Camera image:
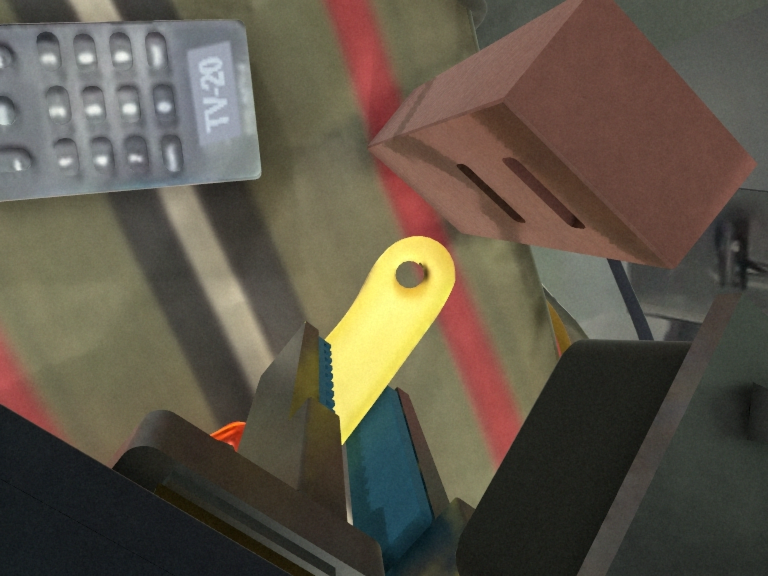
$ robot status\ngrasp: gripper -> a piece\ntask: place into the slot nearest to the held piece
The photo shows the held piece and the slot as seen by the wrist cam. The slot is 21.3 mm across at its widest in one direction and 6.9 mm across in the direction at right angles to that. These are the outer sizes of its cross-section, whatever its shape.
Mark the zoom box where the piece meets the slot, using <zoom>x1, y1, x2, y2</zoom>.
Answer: <zoom>200, 90, 600, 490</zoom>
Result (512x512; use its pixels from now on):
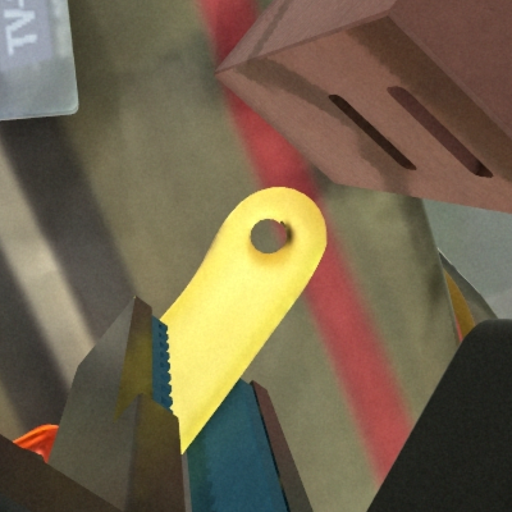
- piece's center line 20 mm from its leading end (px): (242, 286)
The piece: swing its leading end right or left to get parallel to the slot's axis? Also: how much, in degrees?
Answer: 4 degrees right
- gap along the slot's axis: 17.1 mm
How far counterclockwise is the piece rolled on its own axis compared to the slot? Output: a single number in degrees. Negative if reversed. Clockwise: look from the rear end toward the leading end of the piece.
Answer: 19
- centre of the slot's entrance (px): (372, 132)
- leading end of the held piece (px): (305, 196)
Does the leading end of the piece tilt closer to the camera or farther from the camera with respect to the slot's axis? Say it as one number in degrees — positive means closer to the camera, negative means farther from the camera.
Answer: 0
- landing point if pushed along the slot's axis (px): (364, 123)
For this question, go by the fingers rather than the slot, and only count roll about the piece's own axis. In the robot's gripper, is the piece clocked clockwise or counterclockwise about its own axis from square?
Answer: counterclockwise
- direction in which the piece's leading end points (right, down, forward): [0.57, -0.82, 0.03]
